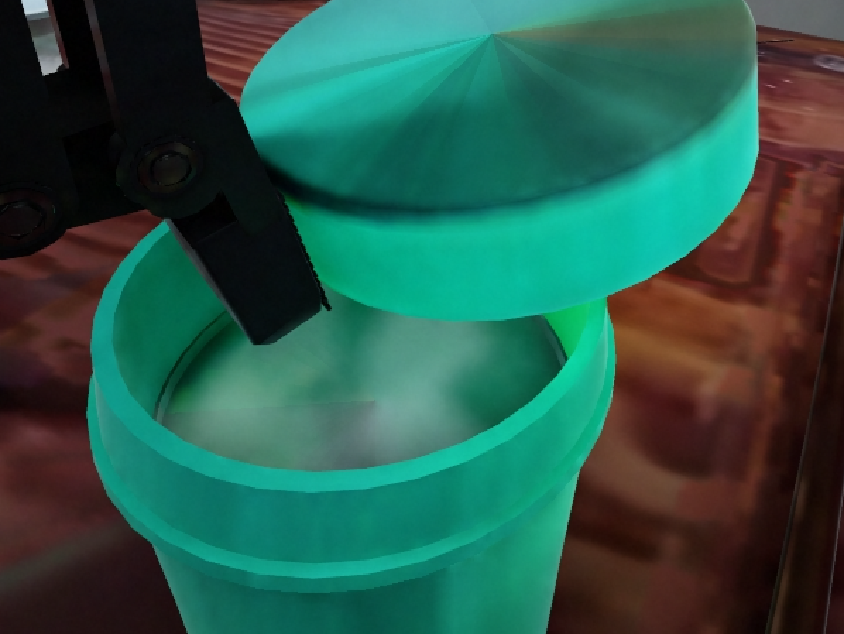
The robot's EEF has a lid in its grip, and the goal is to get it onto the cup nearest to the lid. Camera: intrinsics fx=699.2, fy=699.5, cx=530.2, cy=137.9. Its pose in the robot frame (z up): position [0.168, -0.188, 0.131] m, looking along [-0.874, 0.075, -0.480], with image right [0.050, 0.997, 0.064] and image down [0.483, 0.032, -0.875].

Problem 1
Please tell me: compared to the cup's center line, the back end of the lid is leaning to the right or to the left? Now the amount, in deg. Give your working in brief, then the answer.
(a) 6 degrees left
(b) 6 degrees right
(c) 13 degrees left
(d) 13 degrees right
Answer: Leading end at (511,132)
10 mm back along its center line: (499,71)
If it were straight, that would be at (515,66)
The difference has a component of 16.3 px to the left
At about 7.51 px/mm, that's 16.3 / 7.51 = 2.2 mm
Its back end leans asin(2.2 / 10) = 13° that way, so its leading end points to the right
=> c
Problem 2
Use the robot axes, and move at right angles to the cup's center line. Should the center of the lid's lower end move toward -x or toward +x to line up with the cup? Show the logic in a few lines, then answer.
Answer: Move to the right ≈ -18.7 mm, along [-0.05, 1.00, 0.00]
Move away from the viewer ≈ -16.7 mm, along [-1.00, -0.05, 0.00]
x: -18.7 × -0.05 + -16.7 × -1.0 = 17.6 mm
=> +x
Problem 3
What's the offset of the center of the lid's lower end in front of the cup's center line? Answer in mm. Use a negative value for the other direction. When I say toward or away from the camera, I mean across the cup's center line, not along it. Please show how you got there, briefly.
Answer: Leading end at (511,132), cup at (367,270)
Gap along the axis ≈ 10.5 mm
Pushed straight on, it lands at (508,195)
Its miss has a component of 73.5 px away from the viewer
Scale that way ≈ 4.41 px/mm
Offset = 73.5 / 4.41 = 16.7 mm
=> -16.7
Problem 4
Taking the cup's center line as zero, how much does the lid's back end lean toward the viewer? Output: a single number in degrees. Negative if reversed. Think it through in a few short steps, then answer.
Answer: If it were straight, the lid would be seen about 62° from end-on
It's seen about 55° from end-on
Its back end leans 62 - 55 = 7° toward the viewer, so its leading end points away from the viewer
=> 7
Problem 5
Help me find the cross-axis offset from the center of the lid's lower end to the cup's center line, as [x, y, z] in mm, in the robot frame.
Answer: [17.6, -17.7, 0.0]
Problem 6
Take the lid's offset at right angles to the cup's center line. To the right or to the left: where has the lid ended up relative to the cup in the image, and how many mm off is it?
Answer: To the right, 18.7 mm
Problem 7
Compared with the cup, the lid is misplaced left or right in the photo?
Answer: Right
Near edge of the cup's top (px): (333,495)
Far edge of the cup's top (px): (386,149)
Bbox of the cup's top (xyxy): [88, 151, 605, 494]
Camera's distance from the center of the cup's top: 9.0 cm
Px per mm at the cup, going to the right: 8.3
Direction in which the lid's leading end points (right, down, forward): [0.14, 0.80, 0.58]
